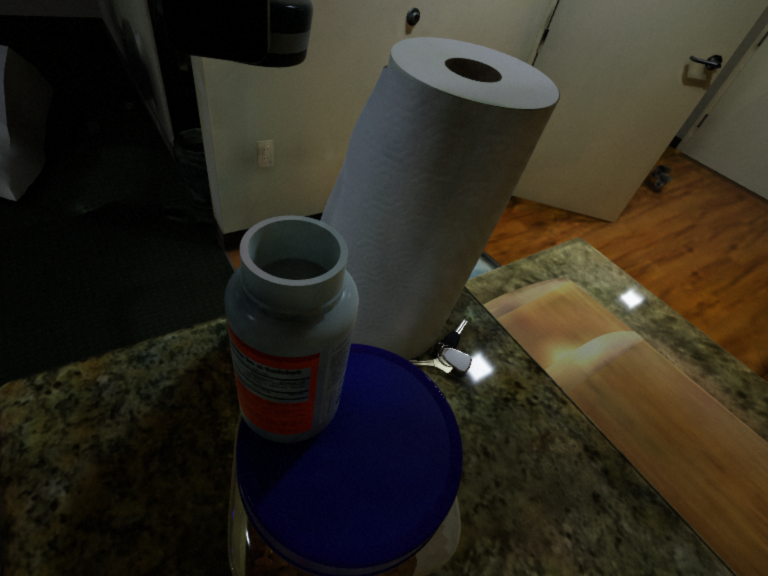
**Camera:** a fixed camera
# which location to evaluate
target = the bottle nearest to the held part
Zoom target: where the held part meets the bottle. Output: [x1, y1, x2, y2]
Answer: [50, 0, 490, 440]
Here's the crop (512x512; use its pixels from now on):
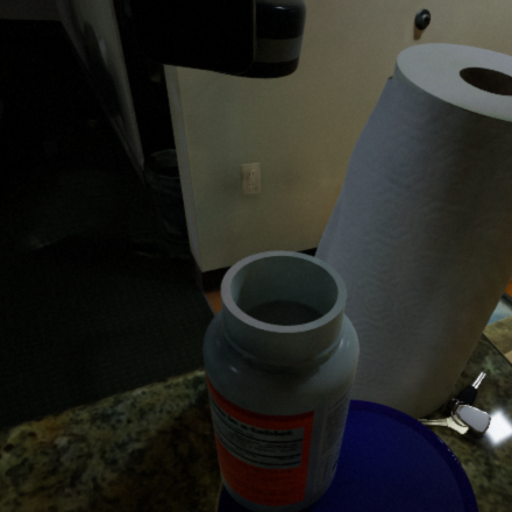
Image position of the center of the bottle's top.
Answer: [285, 288]
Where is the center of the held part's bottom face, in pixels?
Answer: [215, 42]
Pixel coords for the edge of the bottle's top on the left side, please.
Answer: [220, 287]
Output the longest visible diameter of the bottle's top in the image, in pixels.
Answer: 127 px
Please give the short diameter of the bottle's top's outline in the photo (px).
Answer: 83 px
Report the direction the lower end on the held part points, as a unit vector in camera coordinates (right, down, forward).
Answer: [-0.30, 0.69, 0.66]
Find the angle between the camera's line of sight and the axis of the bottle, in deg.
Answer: 49°
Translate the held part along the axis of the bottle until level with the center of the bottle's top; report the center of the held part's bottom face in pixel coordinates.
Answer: [229, 239]
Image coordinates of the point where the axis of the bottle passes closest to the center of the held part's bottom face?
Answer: [291, 89]
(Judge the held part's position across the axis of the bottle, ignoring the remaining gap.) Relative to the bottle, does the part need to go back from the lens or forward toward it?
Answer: Forward toward the lens, 23.2 mm.
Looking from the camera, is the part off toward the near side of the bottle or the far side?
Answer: Far side
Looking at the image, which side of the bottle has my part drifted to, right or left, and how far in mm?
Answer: Left, 16.3 mm
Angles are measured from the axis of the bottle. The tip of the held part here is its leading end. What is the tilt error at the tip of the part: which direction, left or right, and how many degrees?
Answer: Left, 8°
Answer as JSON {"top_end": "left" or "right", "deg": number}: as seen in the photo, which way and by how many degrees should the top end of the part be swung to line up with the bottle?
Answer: {"top_end": "left", "deg": 8}
